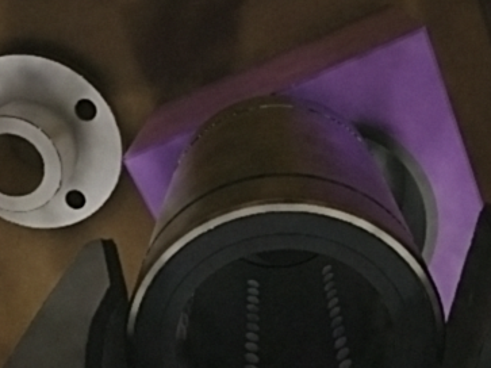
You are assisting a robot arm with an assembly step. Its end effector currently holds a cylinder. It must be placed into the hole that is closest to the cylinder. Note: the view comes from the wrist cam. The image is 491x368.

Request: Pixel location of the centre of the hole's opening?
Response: [320, 233]

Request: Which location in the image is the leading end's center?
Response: [276, 198]

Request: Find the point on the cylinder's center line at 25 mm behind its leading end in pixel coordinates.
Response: [278, 239]

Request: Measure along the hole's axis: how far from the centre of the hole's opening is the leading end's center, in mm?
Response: 2.2 mm

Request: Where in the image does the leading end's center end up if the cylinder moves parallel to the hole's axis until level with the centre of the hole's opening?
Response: [276, 195]

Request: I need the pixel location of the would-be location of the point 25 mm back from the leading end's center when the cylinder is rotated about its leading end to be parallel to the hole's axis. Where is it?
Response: [277, 239]

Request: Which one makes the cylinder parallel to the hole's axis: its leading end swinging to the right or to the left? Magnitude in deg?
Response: 1° right

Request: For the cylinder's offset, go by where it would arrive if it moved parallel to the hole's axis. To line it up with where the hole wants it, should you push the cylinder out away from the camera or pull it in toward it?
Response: Push out

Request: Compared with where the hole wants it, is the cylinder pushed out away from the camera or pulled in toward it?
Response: Pulled in

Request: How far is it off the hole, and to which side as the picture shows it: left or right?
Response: 10.2 mm to the left
